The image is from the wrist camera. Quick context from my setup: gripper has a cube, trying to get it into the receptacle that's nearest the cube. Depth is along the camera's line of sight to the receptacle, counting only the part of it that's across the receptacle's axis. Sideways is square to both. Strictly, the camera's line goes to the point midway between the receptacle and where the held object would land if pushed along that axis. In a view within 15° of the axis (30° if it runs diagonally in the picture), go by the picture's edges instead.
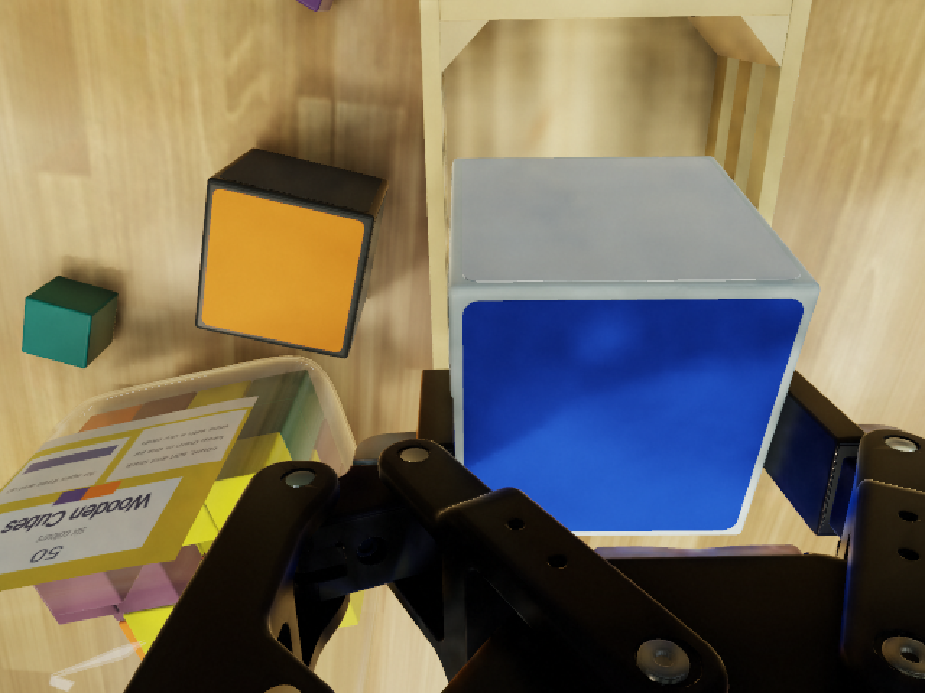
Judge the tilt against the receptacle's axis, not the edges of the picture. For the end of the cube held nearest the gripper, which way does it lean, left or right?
left
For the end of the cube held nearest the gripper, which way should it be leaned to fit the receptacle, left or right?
right
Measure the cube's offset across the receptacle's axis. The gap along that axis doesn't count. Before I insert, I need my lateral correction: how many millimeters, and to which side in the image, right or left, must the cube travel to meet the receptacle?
7 mm, right
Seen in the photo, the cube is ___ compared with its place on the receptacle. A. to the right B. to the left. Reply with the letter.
B
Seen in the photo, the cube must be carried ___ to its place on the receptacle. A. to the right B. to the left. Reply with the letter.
A
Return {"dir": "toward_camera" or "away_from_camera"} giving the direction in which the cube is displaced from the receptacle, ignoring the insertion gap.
{"dir": "toward_camera"}
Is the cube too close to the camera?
Yes.
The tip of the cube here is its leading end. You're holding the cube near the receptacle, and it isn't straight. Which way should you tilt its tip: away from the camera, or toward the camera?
away
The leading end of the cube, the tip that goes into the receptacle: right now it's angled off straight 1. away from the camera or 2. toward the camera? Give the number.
2
